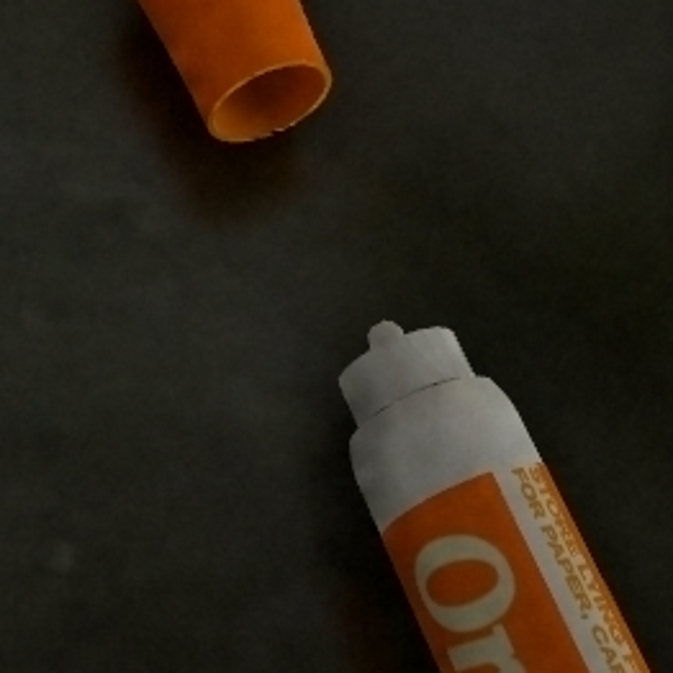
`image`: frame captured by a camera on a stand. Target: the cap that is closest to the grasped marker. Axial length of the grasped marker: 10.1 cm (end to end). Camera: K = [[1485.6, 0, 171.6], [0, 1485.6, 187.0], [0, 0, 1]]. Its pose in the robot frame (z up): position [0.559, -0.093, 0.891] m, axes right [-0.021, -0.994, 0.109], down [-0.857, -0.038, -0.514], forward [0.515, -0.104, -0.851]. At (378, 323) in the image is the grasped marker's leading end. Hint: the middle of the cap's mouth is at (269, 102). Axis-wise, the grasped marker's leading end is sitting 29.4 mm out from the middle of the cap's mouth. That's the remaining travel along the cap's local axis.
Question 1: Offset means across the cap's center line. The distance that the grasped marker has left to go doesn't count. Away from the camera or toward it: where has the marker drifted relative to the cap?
Toward it

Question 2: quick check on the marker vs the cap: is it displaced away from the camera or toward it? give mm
toward the camera, 2.5 mm

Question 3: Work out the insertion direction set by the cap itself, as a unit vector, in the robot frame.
[0.94, 0.33, 0.00]

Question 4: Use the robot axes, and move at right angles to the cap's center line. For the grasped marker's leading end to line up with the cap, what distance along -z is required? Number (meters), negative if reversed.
0.0024
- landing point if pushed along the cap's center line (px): (267, 91)

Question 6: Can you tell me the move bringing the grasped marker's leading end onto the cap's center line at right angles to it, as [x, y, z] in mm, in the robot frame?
[0.2, -0.6, -2.4]
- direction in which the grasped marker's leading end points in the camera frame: [-0.35, -0.82, 0.46]
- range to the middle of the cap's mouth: 16.6 cm
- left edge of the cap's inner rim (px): (214, 129)

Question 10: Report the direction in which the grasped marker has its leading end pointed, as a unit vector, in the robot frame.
[0.95, 0.33, -0.01]
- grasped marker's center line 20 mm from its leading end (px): (465, 505)
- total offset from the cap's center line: 0.0025 m
